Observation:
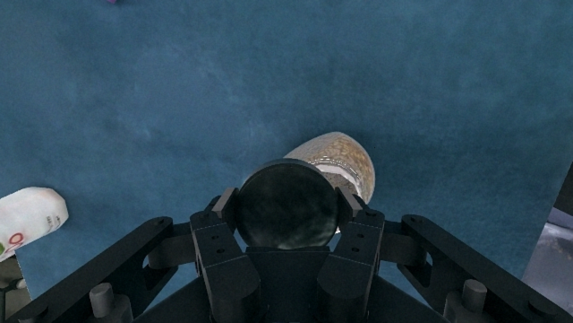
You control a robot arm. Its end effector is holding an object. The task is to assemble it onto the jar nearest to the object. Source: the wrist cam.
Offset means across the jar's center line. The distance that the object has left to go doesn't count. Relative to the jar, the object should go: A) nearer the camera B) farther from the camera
B

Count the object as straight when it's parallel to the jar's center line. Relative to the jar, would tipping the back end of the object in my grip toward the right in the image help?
No

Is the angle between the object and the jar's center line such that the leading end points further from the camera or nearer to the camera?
further

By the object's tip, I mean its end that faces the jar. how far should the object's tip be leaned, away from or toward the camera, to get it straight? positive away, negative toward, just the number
-4°

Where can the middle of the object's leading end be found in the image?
(286, 205)

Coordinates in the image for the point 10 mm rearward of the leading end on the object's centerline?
(287, 212)

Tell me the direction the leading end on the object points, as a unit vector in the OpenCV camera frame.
[-0.01, -0.23, 0.97]

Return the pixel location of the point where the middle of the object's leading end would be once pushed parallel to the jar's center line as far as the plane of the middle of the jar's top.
(290, 186)

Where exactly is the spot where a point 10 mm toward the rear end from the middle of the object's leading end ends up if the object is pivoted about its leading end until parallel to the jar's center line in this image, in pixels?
(285, 213)

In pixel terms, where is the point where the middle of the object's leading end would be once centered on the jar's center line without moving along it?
(328, 225)
